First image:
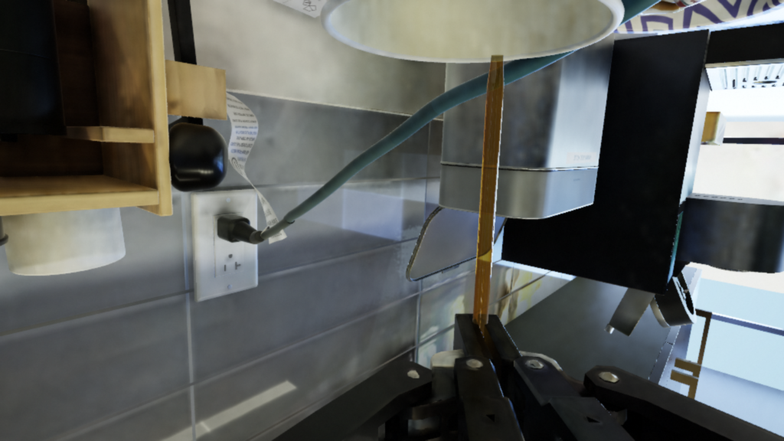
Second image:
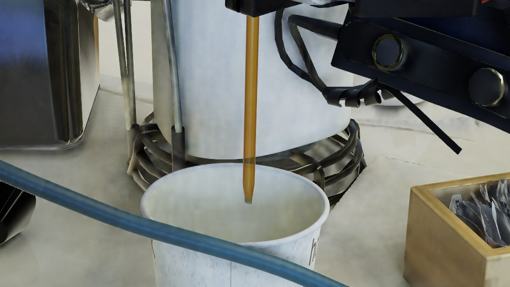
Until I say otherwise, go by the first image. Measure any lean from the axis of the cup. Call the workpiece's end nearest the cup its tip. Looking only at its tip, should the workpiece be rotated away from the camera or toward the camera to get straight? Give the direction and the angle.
Away from the camera, 2°
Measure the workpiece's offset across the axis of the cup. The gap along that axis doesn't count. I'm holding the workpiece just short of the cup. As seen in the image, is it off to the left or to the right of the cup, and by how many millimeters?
To the right, 11.5 mm
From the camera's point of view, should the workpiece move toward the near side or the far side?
Toward the near side.
